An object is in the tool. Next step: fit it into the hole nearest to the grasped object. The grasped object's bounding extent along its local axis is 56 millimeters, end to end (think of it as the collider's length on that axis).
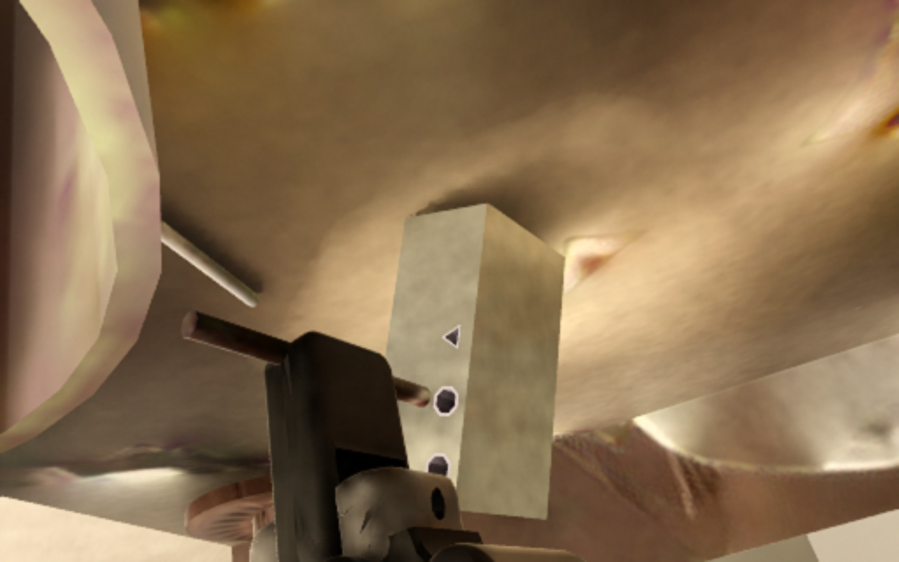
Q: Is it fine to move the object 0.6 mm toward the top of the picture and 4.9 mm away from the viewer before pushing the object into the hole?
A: Not yet. Swing the object's back end 2° toward the viewer, pivoting on its leading end. Then make that move, and slide it straight in.
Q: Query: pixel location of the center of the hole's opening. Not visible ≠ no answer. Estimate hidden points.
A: [445, 400]
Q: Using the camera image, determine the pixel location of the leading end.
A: [423, 397]
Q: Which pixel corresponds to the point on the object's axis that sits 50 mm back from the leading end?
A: [220, 333]
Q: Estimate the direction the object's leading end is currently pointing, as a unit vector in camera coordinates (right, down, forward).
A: [0.61, 0.32, 0.72]
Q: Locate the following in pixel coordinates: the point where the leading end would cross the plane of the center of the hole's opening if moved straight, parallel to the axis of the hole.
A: [461, 408]
